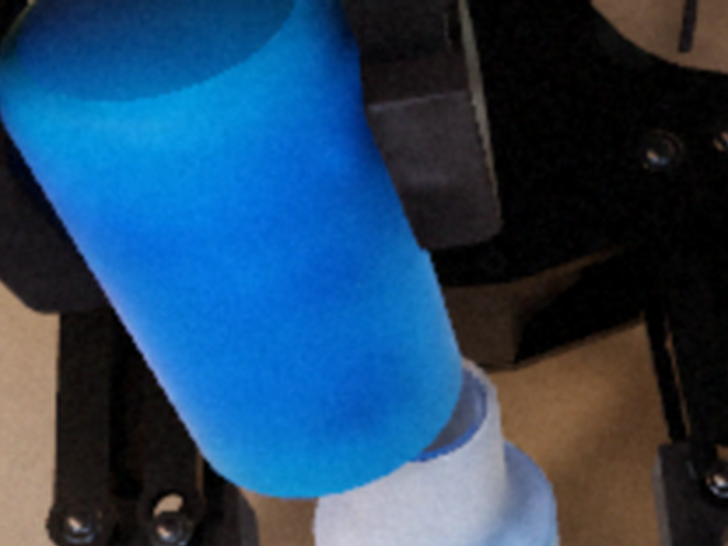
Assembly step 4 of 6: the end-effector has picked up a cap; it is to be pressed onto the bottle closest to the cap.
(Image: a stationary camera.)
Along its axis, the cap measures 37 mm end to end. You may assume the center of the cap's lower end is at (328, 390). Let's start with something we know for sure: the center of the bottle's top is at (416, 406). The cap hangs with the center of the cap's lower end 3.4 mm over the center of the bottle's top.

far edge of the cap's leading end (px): (310, 301)
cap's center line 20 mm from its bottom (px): (250, 217)
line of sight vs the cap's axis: 48°
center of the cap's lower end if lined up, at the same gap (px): (411, 381)
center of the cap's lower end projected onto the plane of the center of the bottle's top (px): (334, 416)
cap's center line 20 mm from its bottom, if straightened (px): (282, 215)
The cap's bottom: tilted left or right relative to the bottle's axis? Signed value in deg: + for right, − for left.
7
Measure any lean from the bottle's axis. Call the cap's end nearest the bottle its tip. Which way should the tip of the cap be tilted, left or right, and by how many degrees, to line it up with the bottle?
Left, 7 degrees
